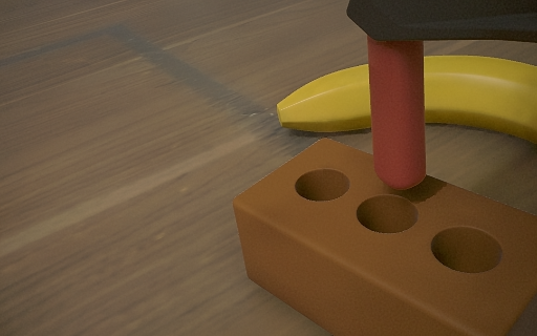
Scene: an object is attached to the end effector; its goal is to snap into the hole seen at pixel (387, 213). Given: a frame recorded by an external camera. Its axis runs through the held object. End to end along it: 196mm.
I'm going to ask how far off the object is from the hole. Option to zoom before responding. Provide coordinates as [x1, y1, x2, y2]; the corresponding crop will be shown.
[217, 16, 537, 336]
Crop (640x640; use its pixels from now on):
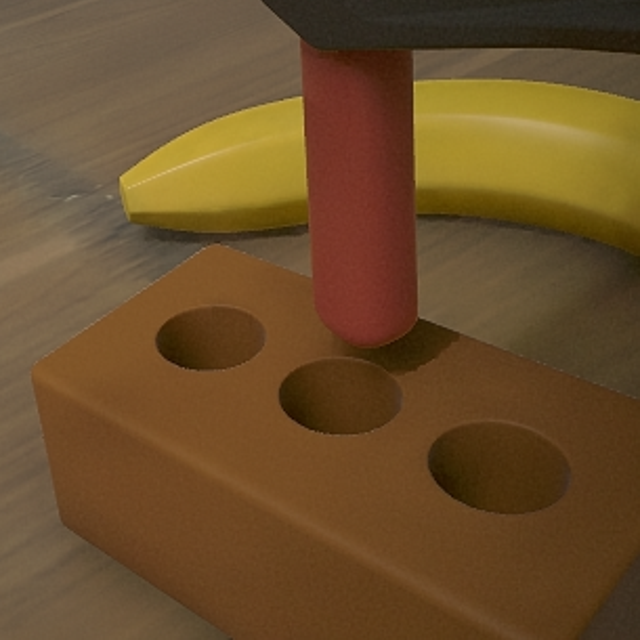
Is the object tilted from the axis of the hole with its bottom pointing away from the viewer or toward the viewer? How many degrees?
1° away
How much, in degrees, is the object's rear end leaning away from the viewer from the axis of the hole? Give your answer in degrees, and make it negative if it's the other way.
-1
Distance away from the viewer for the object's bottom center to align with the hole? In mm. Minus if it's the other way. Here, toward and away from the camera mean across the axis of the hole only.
-9
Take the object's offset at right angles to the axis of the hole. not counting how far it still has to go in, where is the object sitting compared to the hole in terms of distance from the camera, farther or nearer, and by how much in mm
farther, 9 mm
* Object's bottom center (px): (365, 332)
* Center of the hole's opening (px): (340, 394)
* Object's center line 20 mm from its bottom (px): (369, 231)
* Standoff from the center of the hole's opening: 6 mm
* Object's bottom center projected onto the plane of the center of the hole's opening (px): (364, 361)
